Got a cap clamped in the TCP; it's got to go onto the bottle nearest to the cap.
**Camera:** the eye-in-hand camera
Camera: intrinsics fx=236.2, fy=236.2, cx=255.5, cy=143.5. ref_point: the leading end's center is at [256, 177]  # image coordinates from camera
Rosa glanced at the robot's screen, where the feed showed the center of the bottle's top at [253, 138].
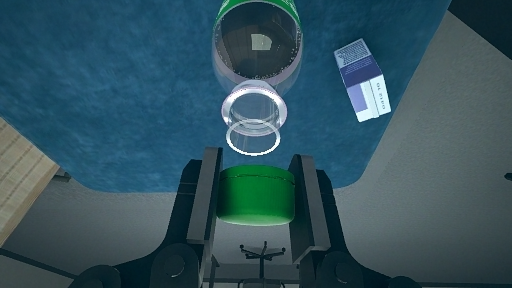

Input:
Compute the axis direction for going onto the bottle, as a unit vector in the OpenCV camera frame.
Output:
[0.03, -0.76, 0.65]
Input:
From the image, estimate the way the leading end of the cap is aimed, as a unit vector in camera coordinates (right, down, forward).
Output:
[0.03, -0.90, 0.43]
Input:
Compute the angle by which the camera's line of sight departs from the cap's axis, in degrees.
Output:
73
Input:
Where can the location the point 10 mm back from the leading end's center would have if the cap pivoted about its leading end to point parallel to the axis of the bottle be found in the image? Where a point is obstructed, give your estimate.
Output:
[255, 200]
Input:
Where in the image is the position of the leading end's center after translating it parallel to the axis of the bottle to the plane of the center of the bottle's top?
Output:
[257, 141]
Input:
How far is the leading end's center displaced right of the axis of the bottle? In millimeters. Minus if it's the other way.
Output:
+2.1
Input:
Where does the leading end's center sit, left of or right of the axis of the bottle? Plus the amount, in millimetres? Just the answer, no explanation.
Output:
2.1 mm right
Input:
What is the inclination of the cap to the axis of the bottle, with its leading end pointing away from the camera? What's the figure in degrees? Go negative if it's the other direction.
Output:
-15
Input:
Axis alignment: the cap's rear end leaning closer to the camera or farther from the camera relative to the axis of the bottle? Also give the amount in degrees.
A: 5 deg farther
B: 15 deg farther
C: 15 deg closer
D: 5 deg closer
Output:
B
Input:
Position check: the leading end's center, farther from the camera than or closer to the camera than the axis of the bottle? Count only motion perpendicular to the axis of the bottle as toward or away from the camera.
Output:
Farther
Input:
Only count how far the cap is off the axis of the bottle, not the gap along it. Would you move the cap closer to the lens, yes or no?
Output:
Yes
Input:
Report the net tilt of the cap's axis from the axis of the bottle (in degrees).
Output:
15
